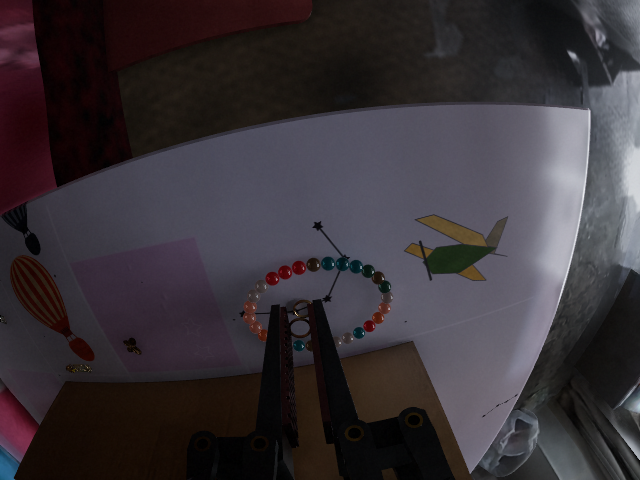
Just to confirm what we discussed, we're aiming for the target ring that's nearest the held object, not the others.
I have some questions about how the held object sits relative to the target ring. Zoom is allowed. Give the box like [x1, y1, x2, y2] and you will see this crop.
[250, 270, 350, 370]
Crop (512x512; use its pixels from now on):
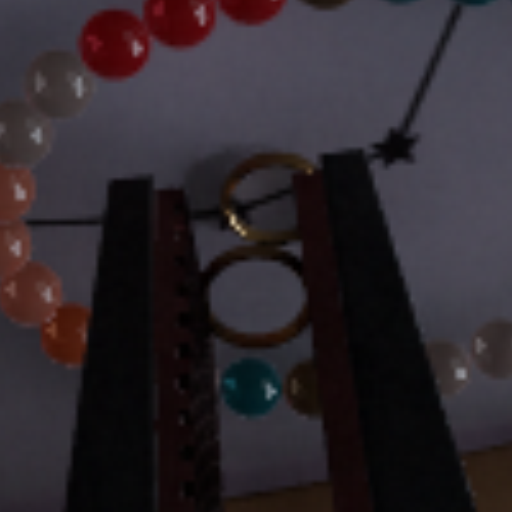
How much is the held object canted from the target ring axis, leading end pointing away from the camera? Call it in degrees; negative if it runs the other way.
7
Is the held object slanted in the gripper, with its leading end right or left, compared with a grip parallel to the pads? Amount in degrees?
Unclear from this view: probably between 47° left and 6° right. I'd look again from closer, or from another side.
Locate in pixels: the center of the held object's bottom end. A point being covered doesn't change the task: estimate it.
[253, 292]
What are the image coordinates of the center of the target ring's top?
[278, 207]
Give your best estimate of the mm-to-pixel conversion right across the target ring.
8.8
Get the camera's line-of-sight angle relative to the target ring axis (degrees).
36
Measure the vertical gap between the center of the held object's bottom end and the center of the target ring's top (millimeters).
16.0
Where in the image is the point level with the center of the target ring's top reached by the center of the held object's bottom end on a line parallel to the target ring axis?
[245, 205]
